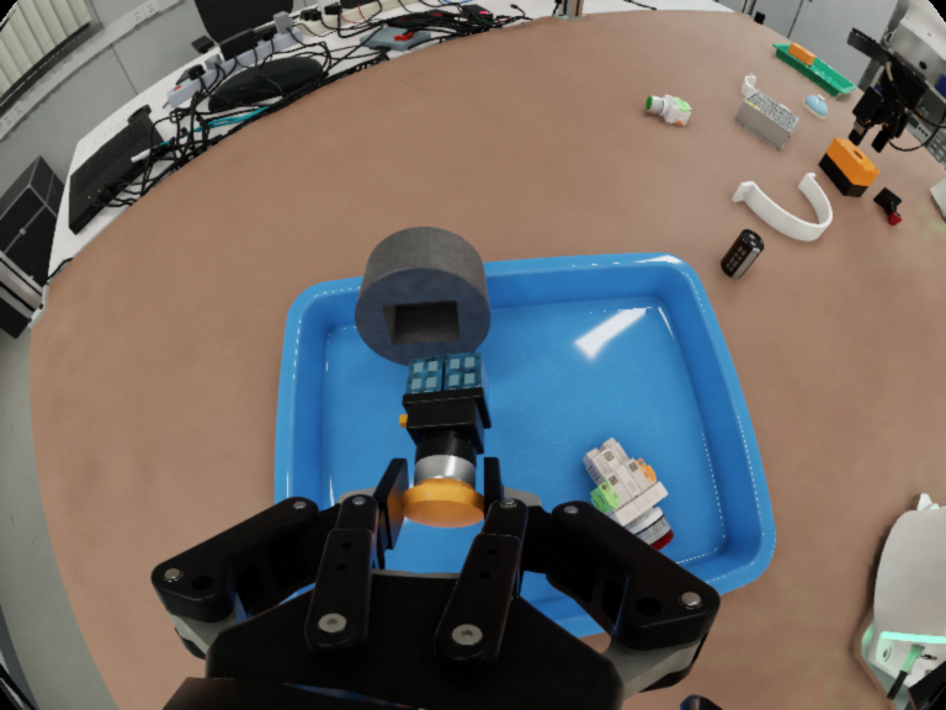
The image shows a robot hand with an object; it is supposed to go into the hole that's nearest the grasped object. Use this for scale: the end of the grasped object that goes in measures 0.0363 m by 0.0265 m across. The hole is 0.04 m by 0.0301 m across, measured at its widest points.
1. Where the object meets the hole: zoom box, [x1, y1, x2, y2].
[280, 280, 590, 590]
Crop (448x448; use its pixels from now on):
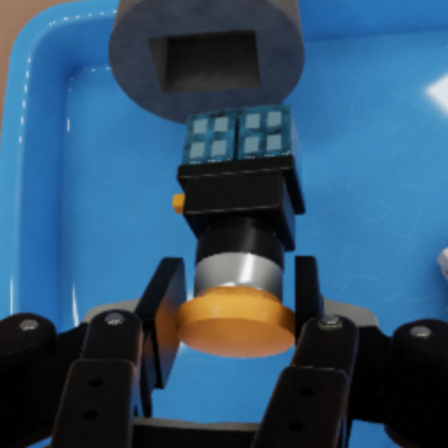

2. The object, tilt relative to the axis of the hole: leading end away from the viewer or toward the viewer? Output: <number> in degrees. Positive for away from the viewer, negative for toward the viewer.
0

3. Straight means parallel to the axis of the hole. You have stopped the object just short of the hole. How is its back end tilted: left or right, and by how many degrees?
Left, 4°

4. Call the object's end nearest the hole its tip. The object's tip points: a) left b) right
b

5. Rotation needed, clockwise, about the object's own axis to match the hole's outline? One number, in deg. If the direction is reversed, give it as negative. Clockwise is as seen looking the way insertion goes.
7

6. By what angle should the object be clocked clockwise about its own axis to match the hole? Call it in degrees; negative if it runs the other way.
7

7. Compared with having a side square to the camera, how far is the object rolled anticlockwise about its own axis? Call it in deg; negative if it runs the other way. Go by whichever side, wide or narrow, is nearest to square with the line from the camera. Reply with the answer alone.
15

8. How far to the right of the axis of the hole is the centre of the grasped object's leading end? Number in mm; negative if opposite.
15

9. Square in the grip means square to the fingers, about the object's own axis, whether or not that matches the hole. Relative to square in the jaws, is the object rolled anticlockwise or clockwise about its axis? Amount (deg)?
anticlockwise, 9 deg
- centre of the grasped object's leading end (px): [247, 122]
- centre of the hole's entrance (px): [205, 63]
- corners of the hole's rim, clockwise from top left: [147, 37], [255, 29], [260, 87], [162, 94]
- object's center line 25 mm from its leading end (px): [243, 181]
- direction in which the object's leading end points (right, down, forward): [0.01, -0.74, 0.67]
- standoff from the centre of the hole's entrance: 30 mm
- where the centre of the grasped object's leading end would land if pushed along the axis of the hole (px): [245, 63]
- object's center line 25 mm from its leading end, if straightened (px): [248, 181]
